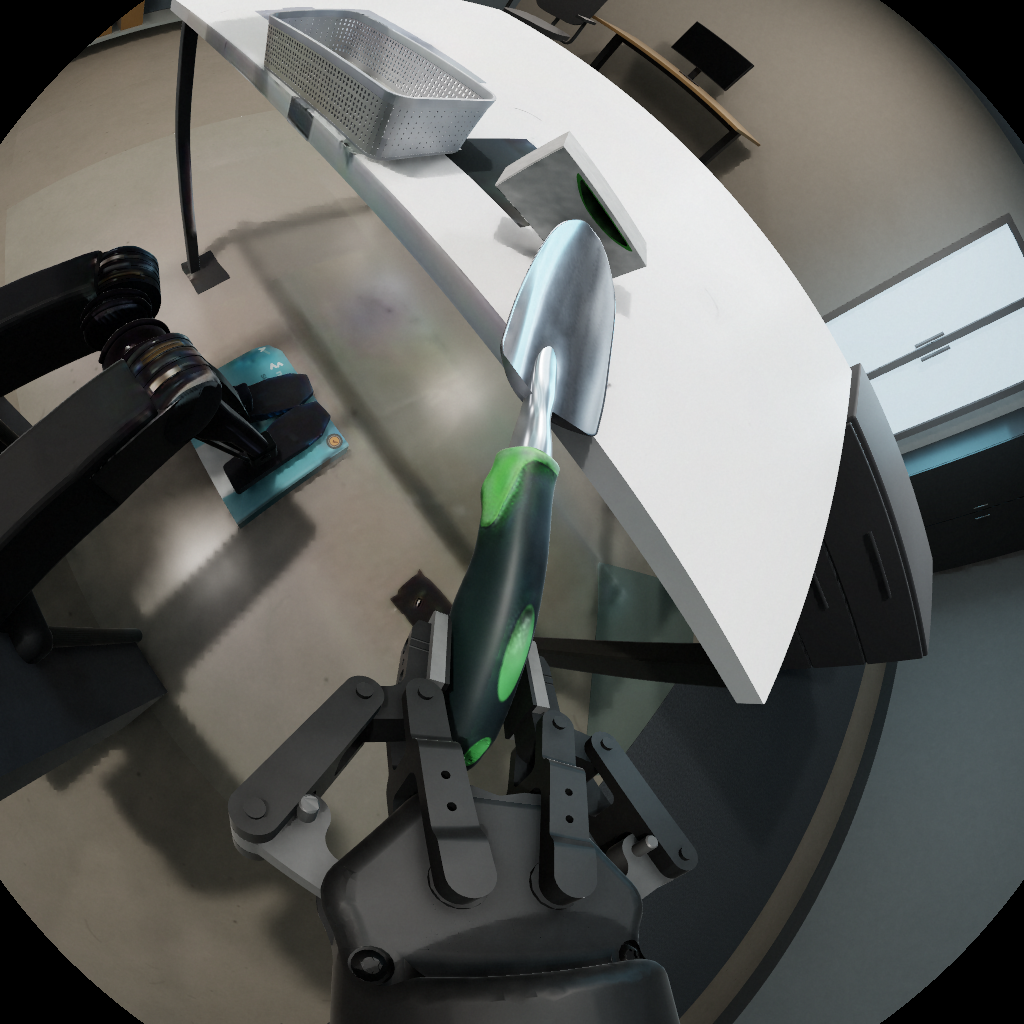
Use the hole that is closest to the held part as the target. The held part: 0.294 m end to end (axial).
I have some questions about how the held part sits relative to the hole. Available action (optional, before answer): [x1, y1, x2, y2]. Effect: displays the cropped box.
[380, 110, 770, 500]
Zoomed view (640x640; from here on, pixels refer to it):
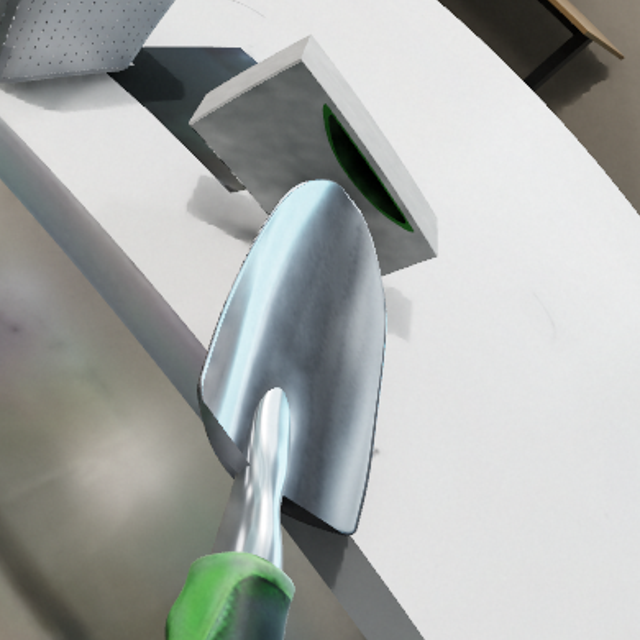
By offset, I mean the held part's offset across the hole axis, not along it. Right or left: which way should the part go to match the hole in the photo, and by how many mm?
Right, 3 mm
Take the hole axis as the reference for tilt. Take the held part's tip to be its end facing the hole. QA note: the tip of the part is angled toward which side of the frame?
Right
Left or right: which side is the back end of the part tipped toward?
Left
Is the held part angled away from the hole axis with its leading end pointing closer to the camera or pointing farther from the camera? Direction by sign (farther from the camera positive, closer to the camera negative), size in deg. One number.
-8
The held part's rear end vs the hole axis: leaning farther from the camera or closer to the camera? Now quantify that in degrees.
8 deg farther
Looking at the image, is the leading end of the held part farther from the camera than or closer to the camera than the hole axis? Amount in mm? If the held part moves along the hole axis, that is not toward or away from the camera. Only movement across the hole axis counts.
5 mm farther
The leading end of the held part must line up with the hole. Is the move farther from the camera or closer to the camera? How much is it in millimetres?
5 mm closer
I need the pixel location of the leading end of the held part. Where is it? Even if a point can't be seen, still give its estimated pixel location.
(350, 197)
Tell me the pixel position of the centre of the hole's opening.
(361, 174)
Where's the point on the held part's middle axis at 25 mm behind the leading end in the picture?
(337, 237)
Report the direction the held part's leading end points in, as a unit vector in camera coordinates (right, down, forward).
[0.28, -0.93, 0.24]
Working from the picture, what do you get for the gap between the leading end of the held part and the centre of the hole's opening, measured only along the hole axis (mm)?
12
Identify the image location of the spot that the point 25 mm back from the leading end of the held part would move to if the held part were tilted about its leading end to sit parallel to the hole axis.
(344, 231)
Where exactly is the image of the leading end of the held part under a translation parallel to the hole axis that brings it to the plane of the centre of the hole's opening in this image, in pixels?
(352, 183)
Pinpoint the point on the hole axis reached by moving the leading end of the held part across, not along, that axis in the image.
(359, 188)
